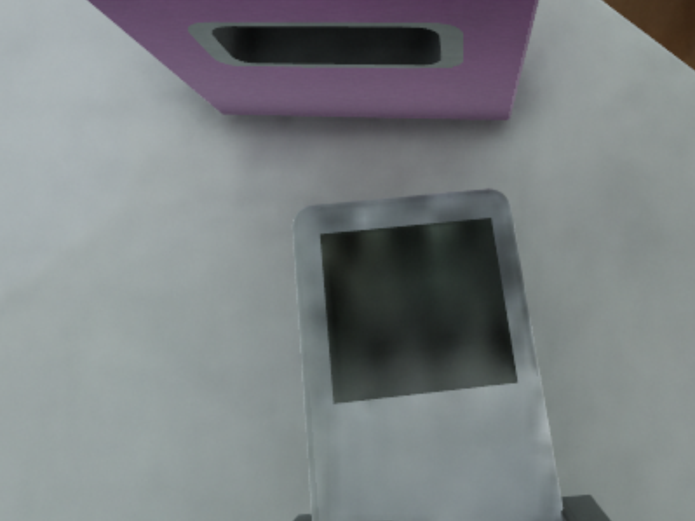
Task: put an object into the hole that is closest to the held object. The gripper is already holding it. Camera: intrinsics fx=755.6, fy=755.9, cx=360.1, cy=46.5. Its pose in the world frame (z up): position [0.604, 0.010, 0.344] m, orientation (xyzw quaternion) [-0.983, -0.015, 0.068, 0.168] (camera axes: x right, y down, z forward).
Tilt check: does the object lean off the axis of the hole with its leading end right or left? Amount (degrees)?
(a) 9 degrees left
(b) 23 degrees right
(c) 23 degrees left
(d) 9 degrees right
a

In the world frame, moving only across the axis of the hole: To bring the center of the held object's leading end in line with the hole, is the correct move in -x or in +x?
-x

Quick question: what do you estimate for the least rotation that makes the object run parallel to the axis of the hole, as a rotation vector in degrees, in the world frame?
[1, 0, -9]

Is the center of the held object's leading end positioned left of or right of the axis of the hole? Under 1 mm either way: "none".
right

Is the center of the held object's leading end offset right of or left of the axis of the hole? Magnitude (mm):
right, 15.7 mm

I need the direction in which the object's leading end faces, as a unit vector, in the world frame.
[-0.16, 0.99, -0.02]

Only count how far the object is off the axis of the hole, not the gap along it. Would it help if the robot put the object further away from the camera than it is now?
Yes

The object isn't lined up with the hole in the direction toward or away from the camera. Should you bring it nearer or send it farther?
Farther

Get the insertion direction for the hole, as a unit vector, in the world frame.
[0.00, 1.00, 0.00]

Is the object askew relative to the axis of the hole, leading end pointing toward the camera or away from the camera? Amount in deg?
away, 2 degrees

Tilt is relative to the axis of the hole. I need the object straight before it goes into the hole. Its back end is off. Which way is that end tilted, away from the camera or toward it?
Toward the camera.

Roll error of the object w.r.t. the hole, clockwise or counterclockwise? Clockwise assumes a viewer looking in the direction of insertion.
clockwise
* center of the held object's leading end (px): (397,201)
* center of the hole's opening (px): (329,46)
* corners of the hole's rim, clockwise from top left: (204,26), (438,27), (442,65), (237,63)
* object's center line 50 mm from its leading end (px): (431,491)
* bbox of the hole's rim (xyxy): [204, 26, 442, 65]
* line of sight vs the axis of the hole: 71 degrees
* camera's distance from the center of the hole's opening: 16.2 cm
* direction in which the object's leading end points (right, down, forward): [-0.10, -0.93, 0.36]
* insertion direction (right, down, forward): [0.05, -0.94, 0.33]

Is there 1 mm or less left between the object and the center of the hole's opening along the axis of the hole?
no
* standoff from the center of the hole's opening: 32.2 mm
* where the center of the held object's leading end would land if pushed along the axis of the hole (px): (403,47)
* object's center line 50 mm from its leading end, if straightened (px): (387,490)
